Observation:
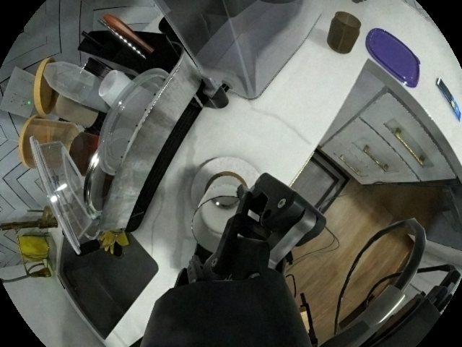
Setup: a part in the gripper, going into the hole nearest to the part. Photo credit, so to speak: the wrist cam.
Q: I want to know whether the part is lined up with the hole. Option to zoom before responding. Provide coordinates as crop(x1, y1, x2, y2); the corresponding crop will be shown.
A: crop(170, 150, 270, 250)
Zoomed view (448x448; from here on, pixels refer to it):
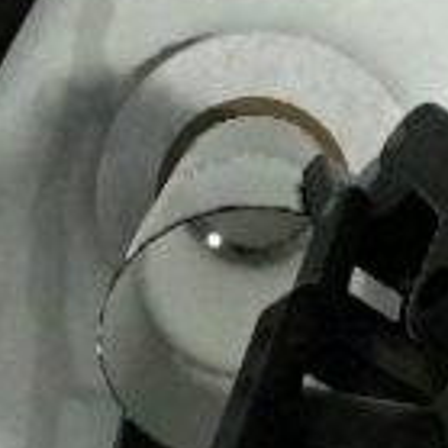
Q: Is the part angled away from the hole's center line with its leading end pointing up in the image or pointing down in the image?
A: Up
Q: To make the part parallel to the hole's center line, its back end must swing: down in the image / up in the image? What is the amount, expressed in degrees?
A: Up, 20°
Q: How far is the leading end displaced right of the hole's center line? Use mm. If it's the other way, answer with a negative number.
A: 4.7
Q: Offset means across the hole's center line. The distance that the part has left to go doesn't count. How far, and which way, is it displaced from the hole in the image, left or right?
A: 4.7 mm right
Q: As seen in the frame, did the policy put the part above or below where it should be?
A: Above
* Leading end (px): (255, 190)
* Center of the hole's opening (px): (251, 200)
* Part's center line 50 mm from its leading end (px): (257, 258)
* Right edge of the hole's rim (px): (339, 201)
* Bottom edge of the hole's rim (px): (251, 288)
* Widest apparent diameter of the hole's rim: 176 px
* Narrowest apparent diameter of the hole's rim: 167 px
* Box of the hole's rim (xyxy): [169, 112, 337, 288]
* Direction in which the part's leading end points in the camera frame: [-0.03, -0.26, 0.96]
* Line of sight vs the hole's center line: 15°
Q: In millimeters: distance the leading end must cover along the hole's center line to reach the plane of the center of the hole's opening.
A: Can't tell exactly when looking along the axis: probably 9 to 37 mm. A look from the side would settle it.
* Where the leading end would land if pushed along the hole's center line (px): (264, 189)
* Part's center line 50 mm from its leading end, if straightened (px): (210, 195)
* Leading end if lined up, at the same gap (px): (241, 202)
